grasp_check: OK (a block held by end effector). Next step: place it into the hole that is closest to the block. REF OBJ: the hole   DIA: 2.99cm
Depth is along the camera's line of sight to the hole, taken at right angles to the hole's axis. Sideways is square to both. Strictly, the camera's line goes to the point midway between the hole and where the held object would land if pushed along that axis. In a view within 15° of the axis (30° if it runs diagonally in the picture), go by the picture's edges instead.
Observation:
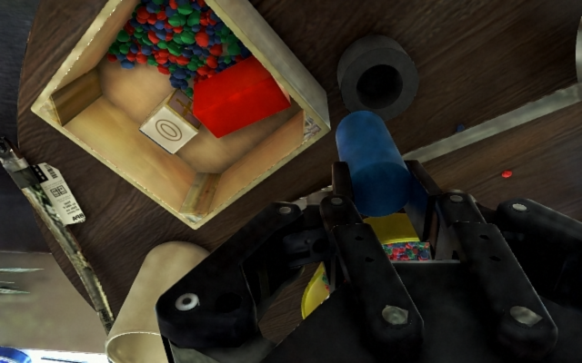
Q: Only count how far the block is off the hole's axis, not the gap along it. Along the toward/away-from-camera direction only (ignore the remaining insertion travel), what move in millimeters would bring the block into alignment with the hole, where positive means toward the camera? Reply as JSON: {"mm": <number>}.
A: {"mm": 4}
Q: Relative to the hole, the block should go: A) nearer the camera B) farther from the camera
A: A
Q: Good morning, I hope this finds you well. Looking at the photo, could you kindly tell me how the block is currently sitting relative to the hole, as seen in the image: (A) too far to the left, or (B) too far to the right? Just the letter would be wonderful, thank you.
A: A
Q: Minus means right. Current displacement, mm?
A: 20 mm
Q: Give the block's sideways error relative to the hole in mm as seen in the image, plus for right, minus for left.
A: -20 mm
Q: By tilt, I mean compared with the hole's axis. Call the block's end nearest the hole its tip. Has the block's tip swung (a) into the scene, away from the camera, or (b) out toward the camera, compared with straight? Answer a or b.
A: a
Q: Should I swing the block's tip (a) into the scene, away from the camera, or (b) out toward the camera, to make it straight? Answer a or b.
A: b
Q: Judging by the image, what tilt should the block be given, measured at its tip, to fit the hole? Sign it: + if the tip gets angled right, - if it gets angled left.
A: 1.8°
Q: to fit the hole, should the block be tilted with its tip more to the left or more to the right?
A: right
